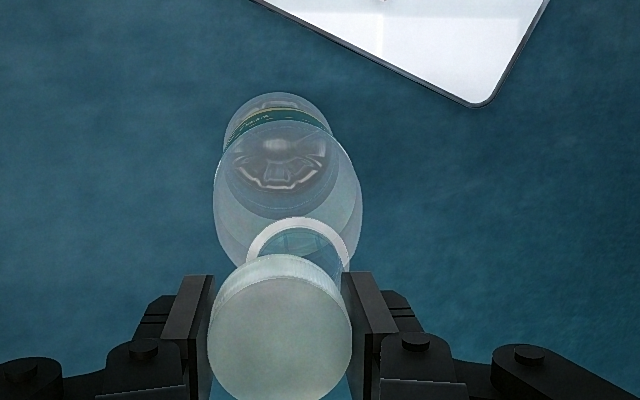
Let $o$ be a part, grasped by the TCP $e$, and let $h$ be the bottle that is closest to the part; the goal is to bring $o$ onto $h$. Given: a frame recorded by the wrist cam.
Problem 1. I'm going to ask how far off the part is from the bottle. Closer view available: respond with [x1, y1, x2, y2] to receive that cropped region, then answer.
[140, 130, 410, 400]
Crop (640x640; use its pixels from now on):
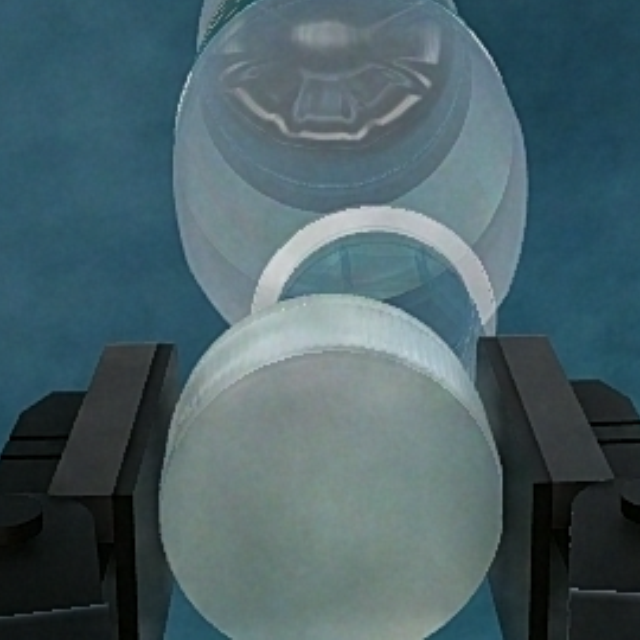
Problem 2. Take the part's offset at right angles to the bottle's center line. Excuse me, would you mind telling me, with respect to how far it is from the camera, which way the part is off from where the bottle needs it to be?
Too near the camera
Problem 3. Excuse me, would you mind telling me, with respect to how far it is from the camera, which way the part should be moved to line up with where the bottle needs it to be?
Farther from the camera
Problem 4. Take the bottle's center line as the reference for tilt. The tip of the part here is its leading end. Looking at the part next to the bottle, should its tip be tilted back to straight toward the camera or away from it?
Its tip should be tilted back toward the camera.
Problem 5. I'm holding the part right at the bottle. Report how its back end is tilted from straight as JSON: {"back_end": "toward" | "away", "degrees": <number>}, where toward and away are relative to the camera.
{"back_end": "toward", "degrees": 2}
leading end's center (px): (328, 439)
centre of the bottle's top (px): (382, 378)
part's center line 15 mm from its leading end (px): (332, 505)
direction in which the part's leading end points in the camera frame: [-0.09, -0.23, 0.97]
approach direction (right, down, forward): [-0.09, -0.26, 0.96]
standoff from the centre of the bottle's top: 24 mm
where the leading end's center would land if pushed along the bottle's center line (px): (323, 348)
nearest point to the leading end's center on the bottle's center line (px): (396, 472)
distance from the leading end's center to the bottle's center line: 8 mm
